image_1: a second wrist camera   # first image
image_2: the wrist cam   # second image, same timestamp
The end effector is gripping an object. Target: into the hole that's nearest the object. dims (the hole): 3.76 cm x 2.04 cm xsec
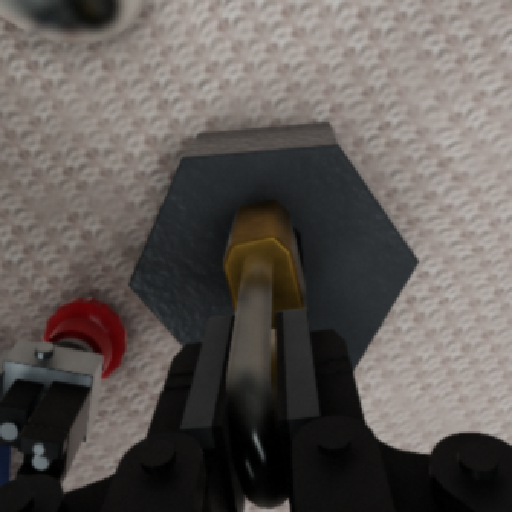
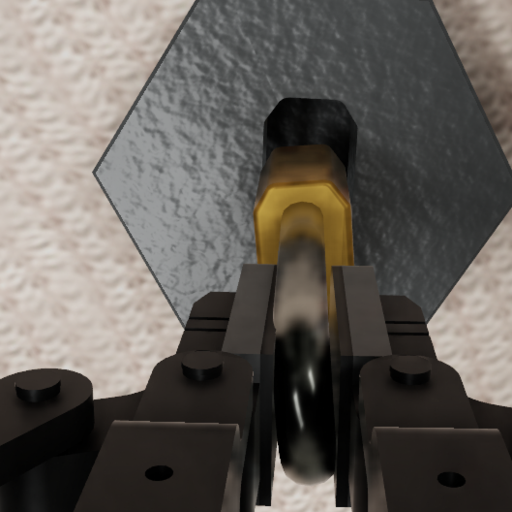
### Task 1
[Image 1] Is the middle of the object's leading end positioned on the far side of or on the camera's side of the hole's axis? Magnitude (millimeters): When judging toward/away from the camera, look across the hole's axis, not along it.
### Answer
Camera's side, 8 mm
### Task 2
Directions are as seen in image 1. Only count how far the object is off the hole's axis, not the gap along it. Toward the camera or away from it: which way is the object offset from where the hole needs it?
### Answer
Toward
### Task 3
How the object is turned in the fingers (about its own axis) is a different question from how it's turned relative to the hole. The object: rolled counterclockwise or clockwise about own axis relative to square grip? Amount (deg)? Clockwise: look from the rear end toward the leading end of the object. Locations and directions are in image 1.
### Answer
Counterclockwise, 5 deg
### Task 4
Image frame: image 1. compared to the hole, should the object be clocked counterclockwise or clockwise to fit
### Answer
clockwise
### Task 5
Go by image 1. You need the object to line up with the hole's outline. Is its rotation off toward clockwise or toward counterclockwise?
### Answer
It's off toward counterclockwise.
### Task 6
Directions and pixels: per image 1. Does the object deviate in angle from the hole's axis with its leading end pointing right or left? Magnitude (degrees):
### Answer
0 deg
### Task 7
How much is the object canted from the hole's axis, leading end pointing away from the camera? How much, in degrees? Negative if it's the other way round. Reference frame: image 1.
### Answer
1
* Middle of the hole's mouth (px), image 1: (272, 274)
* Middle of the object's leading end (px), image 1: (269, 253)
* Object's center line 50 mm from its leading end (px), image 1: (265, 340)
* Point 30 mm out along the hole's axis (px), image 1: (270, 324)
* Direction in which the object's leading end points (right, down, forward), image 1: [0.00, -0.29, 0.96]
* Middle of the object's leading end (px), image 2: (306, 223)
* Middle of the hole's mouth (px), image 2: (307, 183)
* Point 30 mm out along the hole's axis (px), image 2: (308, 220)
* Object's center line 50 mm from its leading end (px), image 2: (306, 311)
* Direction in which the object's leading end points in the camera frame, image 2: [0.00, -0.28, 0.96]
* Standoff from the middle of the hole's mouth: 2 mm
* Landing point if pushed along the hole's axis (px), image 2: (306, 219)
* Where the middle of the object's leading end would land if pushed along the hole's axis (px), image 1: (269, 250)
